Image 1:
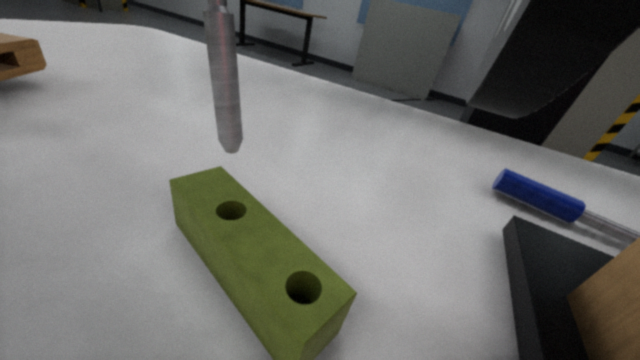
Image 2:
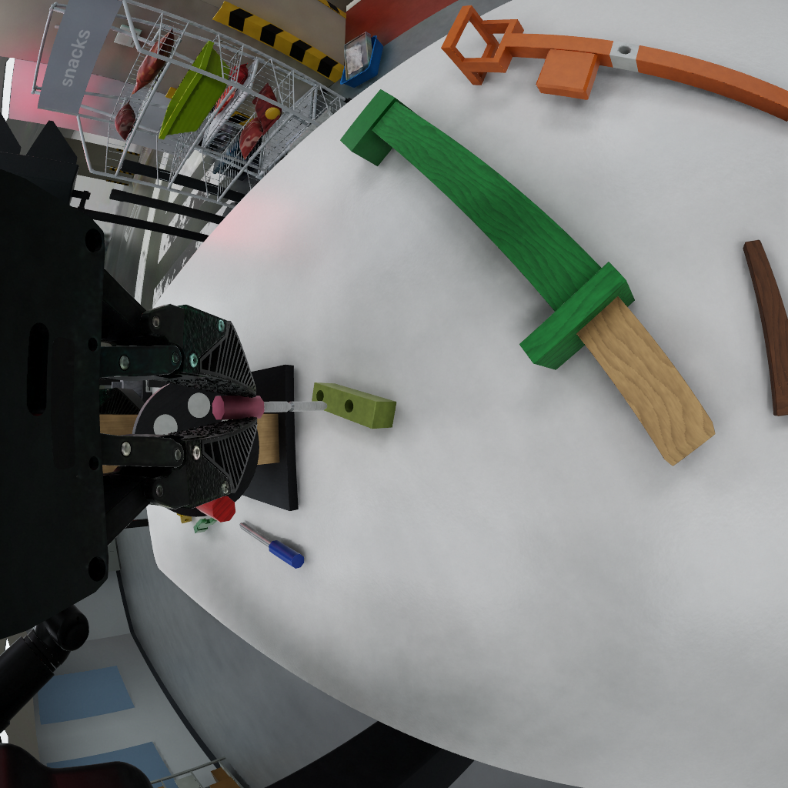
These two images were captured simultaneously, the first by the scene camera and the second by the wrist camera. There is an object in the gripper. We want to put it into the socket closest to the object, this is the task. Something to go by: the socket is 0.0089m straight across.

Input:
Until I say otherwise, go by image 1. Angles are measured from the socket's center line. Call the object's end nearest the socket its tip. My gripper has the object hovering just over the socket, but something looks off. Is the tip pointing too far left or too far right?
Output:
Too far right.

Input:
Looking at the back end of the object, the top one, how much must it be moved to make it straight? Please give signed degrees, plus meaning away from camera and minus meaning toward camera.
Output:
-6.8°
